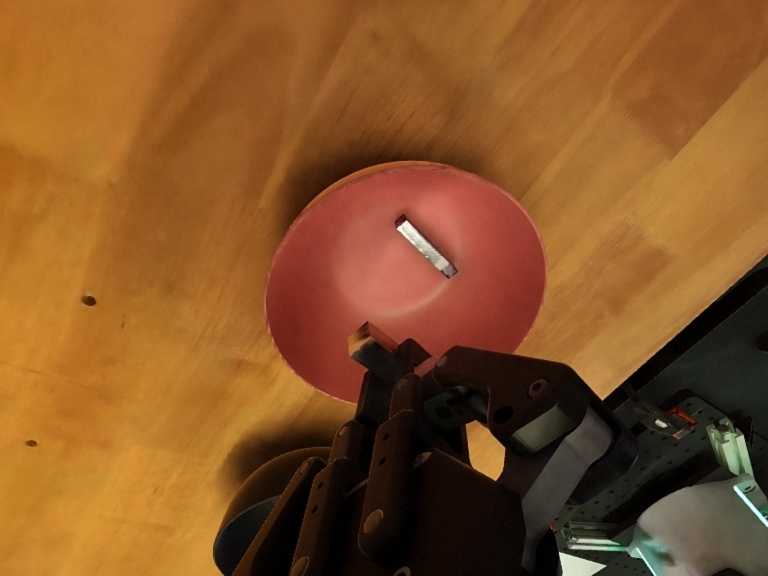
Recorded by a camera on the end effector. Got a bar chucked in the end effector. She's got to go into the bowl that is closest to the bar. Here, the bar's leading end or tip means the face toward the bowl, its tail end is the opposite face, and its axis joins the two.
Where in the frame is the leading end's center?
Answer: (401, 362)

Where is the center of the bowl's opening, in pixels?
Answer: (410, 308)

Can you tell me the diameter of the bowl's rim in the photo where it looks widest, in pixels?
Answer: 283

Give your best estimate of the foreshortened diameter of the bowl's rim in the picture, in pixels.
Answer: 230

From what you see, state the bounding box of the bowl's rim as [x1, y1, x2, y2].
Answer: [266, 169, 545, 407]

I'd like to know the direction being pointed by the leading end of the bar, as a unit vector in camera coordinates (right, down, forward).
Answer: [-0.13, -0.53, 0.84]

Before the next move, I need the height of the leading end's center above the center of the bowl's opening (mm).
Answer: 59.2

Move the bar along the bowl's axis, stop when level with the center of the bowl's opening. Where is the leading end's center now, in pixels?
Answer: (383, 293)

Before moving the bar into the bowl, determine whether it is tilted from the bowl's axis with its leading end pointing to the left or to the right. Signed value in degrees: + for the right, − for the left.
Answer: 1

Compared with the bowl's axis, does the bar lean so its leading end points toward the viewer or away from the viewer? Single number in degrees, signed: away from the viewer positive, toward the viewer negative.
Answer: 0

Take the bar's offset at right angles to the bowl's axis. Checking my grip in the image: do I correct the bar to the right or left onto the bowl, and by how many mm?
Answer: Right, 12.9 mm

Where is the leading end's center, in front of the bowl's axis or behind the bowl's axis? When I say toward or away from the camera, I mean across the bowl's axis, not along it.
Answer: In front

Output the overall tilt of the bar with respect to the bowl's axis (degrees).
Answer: 1
